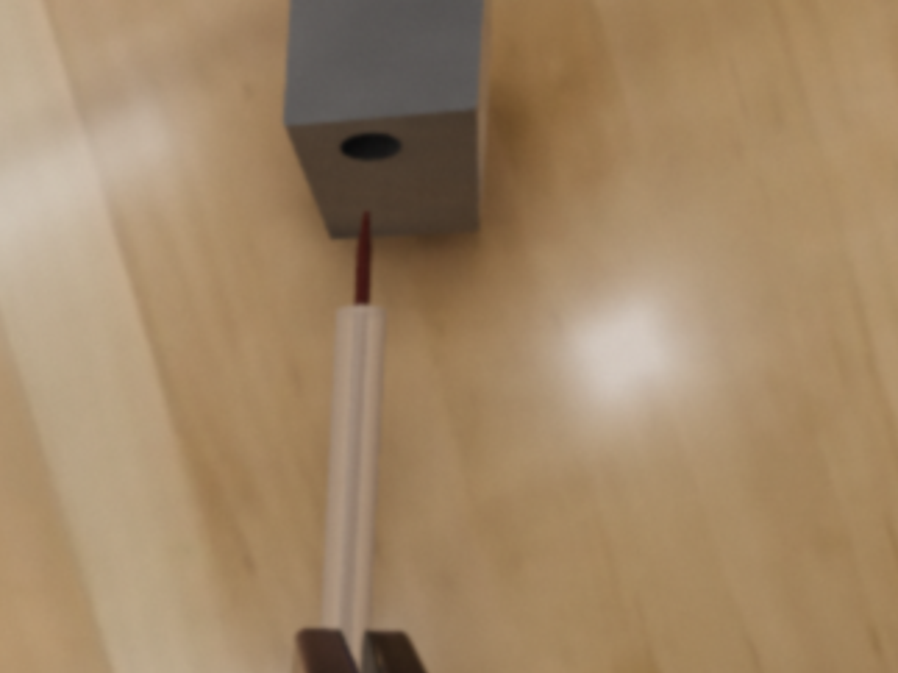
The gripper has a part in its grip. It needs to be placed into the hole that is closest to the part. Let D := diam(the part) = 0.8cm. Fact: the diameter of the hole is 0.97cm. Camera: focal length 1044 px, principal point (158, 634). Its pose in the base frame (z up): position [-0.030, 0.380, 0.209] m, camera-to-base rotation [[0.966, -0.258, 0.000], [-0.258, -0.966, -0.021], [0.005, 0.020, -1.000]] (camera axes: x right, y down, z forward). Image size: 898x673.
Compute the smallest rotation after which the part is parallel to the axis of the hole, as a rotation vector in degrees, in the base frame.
[0, 0, -1]
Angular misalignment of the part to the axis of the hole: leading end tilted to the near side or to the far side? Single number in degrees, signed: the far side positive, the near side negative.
0
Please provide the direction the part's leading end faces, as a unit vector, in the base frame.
[0.30, 0.95, 0.00]
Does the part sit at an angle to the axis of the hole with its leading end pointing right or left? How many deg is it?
0°
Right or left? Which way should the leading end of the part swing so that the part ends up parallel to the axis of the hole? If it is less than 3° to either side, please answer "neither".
neither
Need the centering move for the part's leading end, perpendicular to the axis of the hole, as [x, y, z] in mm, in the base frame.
[-0.2, 0.1, 1.6]
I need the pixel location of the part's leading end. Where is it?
(366, 212)
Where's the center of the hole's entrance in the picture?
(370, 147)
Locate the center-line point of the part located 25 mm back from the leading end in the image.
(358, 368)
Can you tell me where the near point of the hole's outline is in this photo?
(371, 133)
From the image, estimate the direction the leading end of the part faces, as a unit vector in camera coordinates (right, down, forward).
[0.05, -1.00, -0.02]
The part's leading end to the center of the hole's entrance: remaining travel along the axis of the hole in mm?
9.7 mm
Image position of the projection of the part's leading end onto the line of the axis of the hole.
(367, 208)
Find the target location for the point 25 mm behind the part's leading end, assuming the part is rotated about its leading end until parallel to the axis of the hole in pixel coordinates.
(357, 367)
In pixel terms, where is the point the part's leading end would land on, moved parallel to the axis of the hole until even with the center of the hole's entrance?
(370, 151)
